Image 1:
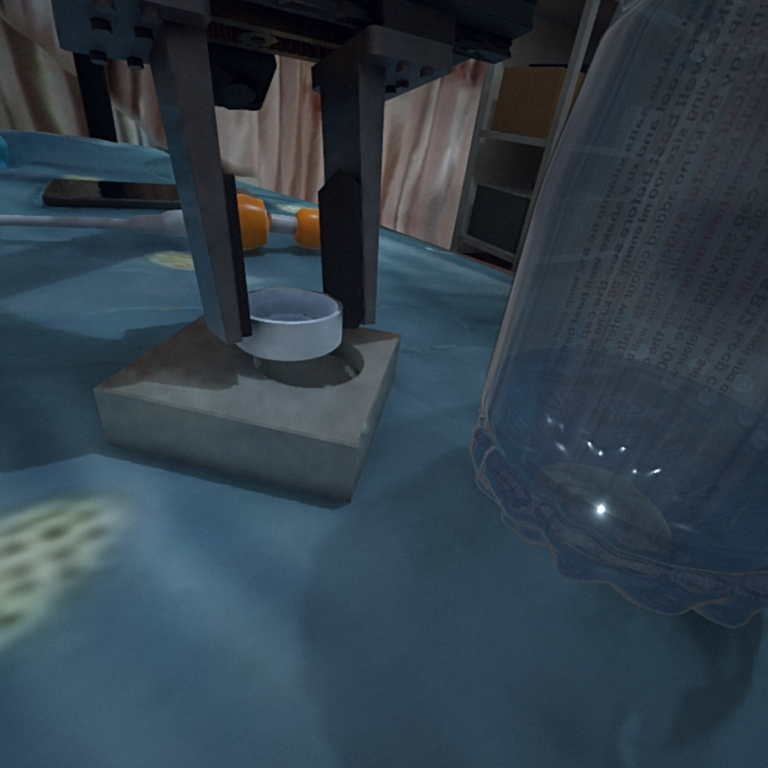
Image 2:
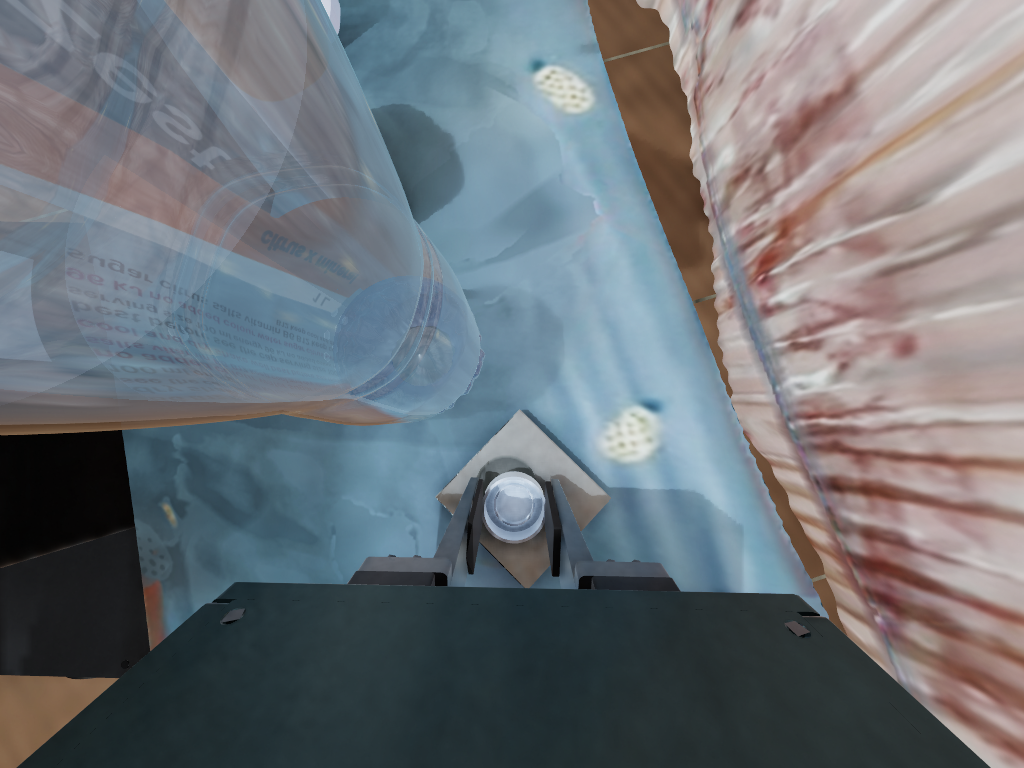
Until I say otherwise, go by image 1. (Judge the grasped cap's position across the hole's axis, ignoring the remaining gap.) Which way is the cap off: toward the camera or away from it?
Away from the camera, 4 mm.

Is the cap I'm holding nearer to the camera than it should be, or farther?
It's farther than it should be.

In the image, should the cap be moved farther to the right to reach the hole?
Yes

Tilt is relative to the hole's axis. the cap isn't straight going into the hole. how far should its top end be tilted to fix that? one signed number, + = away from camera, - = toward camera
-3°

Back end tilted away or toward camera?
away
